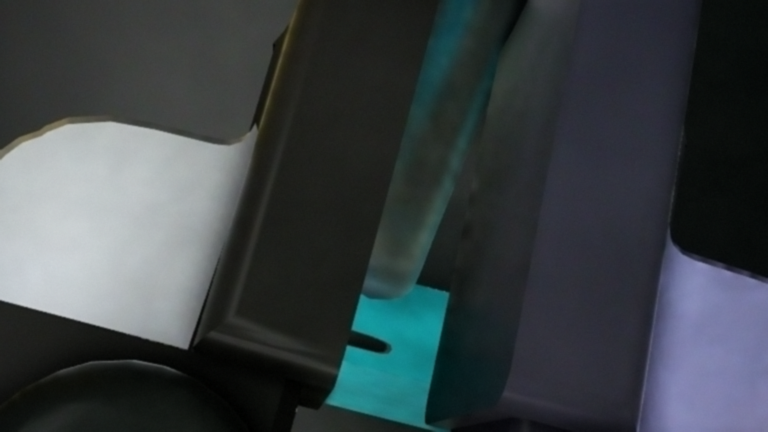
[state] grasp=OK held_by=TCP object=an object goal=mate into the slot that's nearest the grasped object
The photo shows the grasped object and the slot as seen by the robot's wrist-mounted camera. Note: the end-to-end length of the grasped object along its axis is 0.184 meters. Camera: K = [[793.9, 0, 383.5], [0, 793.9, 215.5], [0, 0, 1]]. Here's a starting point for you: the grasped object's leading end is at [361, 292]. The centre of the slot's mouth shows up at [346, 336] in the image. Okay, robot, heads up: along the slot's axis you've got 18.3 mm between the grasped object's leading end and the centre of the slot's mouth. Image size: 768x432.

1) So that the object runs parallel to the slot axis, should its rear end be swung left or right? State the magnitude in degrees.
1° left
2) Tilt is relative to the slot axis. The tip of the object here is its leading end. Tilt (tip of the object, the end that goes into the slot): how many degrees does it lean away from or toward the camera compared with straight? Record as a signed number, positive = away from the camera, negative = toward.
5°
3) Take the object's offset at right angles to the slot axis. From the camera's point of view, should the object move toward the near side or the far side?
Toward the near side.
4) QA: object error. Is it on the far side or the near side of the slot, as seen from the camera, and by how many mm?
Far side, 2 mm
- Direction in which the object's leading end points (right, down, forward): [-0.12, 0.38, 0.92]
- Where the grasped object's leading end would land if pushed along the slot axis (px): [353, 327]
